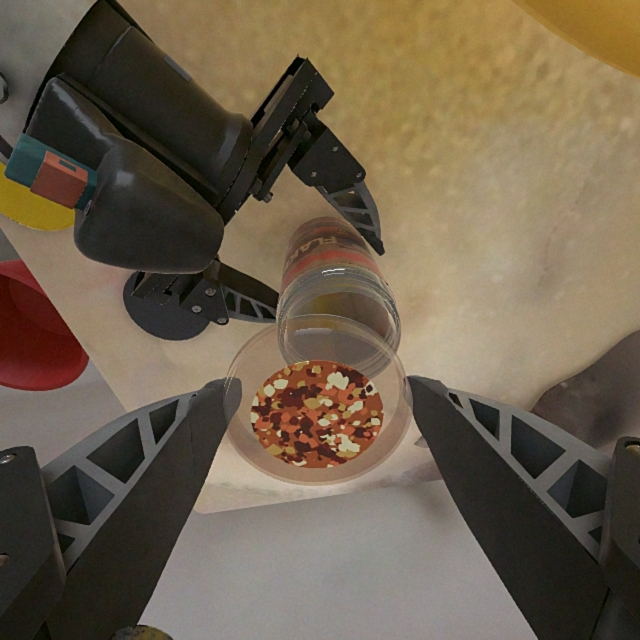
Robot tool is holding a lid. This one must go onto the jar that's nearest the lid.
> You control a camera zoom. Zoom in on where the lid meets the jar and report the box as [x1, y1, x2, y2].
[230, 270, 520, 560]
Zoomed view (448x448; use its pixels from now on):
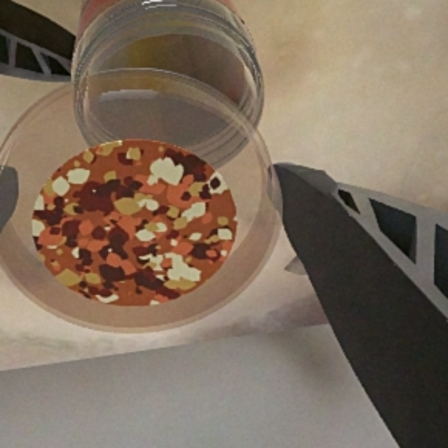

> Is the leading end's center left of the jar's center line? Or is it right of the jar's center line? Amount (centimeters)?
Left, 1.21 cm

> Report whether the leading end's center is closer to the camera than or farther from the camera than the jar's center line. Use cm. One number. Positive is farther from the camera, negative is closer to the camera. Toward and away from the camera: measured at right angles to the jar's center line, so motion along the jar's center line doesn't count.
-0.41

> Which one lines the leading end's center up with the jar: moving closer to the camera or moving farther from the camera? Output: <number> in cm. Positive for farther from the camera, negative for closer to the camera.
0.41

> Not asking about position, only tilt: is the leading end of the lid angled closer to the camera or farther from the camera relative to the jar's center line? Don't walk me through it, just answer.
Farther

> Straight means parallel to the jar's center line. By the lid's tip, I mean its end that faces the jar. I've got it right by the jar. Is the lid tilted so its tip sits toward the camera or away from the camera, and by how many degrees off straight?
Tip away from the camera, 8°
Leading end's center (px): (134,195)
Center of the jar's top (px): (170,113)
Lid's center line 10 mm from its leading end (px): (134,222)
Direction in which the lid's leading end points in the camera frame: [-0.03, -0.38, 0.92]
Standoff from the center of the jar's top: 3.81 cm
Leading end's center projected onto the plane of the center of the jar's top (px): (130,106)
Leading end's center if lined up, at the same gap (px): (185,202)
